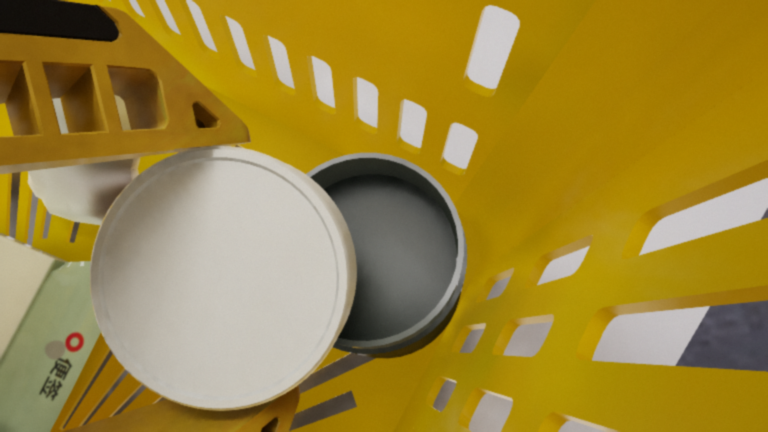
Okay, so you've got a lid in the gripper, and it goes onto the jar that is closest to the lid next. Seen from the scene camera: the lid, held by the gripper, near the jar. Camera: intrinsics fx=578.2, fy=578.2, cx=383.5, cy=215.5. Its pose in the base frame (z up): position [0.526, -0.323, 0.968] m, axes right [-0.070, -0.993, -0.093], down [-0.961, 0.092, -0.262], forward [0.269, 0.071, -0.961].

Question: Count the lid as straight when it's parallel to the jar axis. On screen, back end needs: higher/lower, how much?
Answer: Higher, 15°
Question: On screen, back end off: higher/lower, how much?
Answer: Lower, 15°
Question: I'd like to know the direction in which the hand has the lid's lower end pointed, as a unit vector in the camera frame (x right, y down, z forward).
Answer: [0.04, 0.00, 1.00]
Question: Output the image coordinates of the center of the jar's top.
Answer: (363, 245)
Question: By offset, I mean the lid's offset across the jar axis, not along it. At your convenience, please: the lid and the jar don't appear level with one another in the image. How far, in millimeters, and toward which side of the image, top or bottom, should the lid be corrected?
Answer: Toward the top, 7.6 mm
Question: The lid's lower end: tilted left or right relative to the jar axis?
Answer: left
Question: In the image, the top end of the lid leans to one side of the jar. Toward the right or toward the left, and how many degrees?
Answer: Toward the right, 3°
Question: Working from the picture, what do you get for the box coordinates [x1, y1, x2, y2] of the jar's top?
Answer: [267, 152, 463, 346]
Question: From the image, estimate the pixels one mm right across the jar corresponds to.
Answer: 4.1
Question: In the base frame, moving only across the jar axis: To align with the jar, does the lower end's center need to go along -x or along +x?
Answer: +x
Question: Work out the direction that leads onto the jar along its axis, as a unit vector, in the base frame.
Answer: [0.00, 0.00, -1.00]
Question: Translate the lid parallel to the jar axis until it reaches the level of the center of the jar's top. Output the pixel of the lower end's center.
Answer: (251, 278)
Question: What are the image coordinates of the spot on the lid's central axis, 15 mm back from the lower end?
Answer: (217, 278)
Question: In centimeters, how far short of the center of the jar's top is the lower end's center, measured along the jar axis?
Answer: Can't tell exactly from nearly end-on: probably 0.70 to 2.20 cm. A side view would settle it.
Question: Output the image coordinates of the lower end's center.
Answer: (238, 271)
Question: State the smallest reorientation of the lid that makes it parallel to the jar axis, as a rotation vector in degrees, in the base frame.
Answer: [-2, 15, 0]
